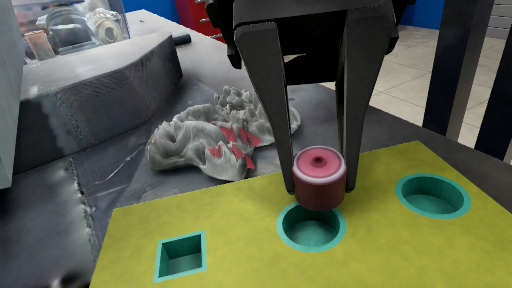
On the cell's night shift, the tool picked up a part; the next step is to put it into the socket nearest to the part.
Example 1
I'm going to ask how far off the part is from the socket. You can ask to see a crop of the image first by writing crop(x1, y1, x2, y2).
crop(240, 130, 390, 280)
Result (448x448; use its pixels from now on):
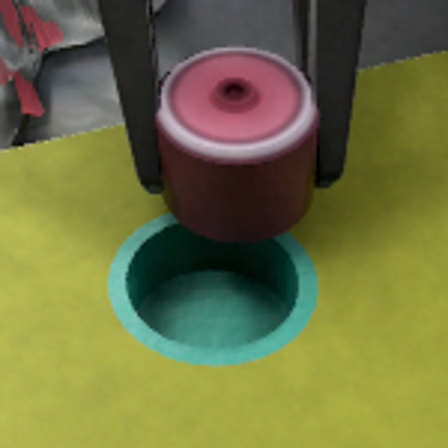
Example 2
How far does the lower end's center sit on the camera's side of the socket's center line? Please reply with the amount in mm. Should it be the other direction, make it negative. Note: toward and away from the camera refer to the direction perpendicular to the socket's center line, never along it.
-17
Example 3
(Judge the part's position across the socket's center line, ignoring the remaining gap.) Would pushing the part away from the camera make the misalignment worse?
Yes
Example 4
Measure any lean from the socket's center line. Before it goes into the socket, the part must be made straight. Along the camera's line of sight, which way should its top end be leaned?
Away from the camera
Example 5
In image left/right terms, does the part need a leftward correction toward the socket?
Yes
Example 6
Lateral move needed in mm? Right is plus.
-5 mm
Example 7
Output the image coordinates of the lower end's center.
(236, 180)
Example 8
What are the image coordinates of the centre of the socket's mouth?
(210, 278)
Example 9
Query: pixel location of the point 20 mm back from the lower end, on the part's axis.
(234, 95)
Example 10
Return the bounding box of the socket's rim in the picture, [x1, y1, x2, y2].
[126, 218, 298, 348]
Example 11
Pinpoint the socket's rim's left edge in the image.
(125, 278)
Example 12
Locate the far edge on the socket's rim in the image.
(209, 217)
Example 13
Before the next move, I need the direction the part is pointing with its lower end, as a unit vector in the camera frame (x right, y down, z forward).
[0.14, 0.76, 0.64]
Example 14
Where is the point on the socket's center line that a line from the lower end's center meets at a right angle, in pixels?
(209, 257)
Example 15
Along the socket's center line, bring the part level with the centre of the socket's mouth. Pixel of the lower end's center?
(236, 201)
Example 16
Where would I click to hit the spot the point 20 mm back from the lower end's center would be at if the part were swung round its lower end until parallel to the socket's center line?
(232, 84)
